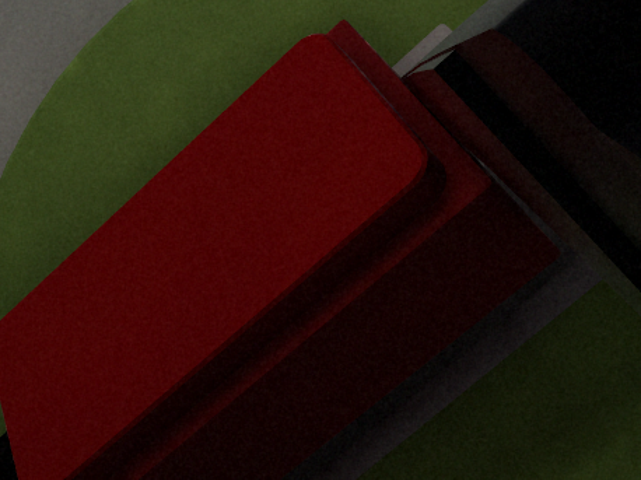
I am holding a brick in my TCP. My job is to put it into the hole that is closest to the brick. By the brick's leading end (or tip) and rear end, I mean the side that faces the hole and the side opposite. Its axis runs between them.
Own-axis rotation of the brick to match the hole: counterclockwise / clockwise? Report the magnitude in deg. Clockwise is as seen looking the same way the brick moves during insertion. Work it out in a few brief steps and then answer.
Across its leading end, its midline runs from (119, 471) to (482, 165)
Matched to the hole, that would run from (121, 477) to (477, 160)
So it's rolled about 2° clockwise
Final answer: counterclockwise, 2°

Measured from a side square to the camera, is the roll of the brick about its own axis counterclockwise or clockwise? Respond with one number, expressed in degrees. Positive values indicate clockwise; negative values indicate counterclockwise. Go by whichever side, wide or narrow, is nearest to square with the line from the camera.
26

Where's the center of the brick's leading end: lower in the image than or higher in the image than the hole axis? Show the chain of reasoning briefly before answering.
Leading end at (290, 327), hole at (317, 312)
Gap along the axis ≈ 7.9 mm
Pushed straight in, it lands at (311, 333)
Its miss has a component of 21.9 px down in the image
Scale that way ≈ 7.37 px/mm
Offset = 21.9 / 7.37 = 3.0 mm
Final answer: lower

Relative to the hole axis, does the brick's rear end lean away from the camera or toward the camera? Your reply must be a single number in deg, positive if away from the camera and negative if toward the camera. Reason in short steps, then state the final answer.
Leading end at (290, 327)
20 mm back along its center line: (195, 273)
If it were straight, that would be at (223, 308)
The difference has a component of 39.9 px away from the camera
At about 7.84 px/mm, that's 39.9 / 7.84 = 5.1 mm
Its rear end leans asin(5.1 / 20) = 15° that way, so its leading end points toward the camera
Final answer: 15

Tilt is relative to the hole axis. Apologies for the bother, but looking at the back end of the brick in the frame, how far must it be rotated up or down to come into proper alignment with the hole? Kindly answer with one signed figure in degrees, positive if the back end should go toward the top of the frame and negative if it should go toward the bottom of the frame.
-8°

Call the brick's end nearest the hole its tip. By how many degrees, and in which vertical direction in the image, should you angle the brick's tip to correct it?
8° up

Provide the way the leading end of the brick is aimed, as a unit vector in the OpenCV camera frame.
[0.61, 0.44, 0.66]

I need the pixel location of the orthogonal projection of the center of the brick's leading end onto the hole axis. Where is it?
(296, 304)
